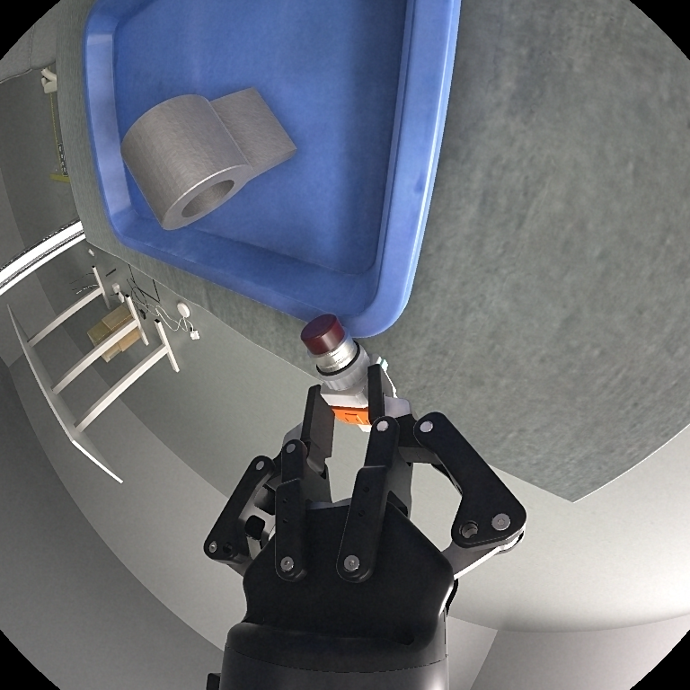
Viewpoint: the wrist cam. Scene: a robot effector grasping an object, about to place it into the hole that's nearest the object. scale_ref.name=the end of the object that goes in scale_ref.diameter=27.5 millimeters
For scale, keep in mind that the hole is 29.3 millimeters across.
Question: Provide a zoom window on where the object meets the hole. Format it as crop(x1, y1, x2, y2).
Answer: crop(0, 60, 430, 490)
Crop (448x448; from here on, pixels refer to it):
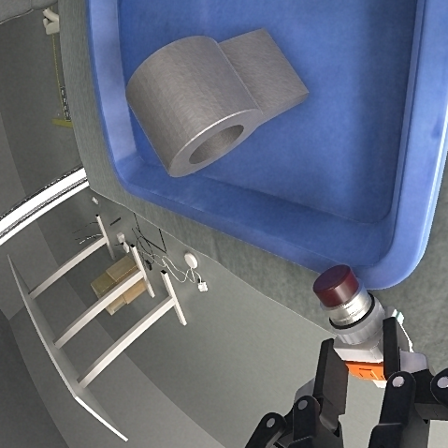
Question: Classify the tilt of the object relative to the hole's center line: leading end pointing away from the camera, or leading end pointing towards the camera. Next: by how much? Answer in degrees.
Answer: Towards, 11°
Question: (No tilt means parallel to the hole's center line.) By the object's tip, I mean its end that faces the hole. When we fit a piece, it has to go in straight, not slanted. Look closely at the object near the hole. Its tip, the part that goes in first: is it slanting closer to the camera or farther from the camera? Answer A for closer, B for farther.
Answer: A
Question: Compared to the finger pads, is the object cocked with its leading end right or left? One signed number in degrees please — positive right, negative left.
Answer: -1
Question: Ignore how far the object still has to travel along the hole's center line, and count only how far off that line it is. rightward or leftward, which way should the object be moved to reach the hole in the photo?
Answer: leftward
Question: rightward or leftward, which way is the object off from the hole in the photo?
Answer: rightward
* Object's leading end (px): [330, 276]
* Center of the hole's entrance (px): [216, 144]
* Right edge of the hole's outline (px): [243, 126]
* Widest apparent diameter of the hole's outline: 65 px
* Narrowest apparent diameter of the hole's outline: 18 px
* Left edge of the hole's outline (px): [189, 163]
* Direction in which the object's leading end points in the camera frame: [-0.46, -0.73, -0.51]
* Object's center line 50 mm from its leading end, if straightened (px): [380, 353]
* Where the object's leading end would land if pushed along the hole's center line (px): [236, 132]
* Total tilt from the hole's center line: 11°
